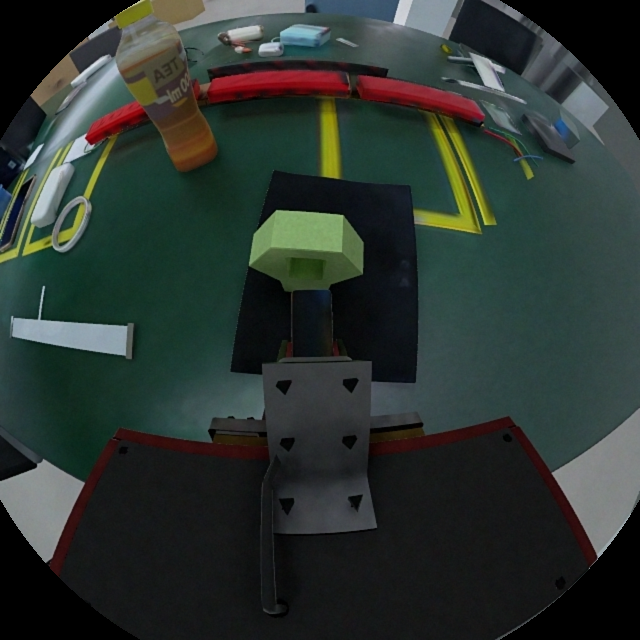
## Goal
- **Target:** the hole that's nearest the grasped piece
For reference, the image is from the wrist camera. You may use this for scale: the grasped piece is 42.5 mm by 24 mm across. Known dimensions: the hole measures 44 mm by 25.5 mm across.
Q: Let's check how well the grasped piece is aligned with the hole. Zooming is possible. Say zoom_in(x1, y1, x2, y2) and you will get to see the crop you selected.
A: zoom_in(240, 240, 370, 370)
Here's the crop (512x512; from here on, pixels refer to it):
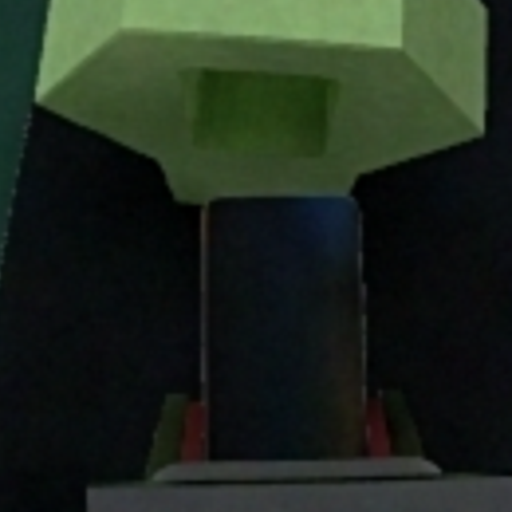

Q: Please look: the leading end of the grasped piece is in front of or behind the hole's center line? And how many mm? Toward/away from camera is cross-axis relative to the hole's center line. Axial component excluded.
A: 0 mm

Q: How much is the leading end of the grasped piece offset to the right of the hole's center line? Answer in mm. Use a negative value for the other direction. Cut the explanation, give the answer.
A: 5

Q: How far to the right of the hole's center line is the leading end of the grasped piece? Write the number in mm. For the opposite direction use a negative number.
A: 5

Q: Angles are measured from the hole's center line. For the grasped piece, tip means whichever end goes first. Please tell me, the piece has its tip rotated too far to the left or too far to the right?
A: Too far to the left.

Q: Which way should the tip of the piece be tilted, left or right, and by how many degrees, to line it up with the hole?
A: Right, 5 degrees

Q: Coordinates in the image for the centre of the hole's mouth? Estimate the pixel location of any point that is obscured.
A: (258, 117)

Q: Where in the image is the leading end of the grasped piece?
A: (279, 220)

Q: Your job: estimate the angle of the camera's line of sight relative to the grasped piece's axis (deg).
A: 77 deg

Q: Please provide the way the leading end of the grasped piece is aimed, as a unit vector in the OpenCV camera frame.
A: [-0.02, -0.99, 0.12]

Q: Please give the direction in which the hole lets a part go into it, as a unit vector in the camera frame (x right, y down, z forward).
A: [0.06, -0.99, 0.13]

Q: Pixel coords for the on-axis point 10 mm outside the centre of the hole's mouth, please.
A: (254, 172)

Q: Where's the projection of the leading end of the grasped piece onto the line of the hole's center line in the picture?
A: (250, 218)

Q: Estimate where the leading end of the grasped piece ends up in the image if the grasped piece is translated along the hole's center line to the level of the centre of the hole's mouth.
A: (286, 120)
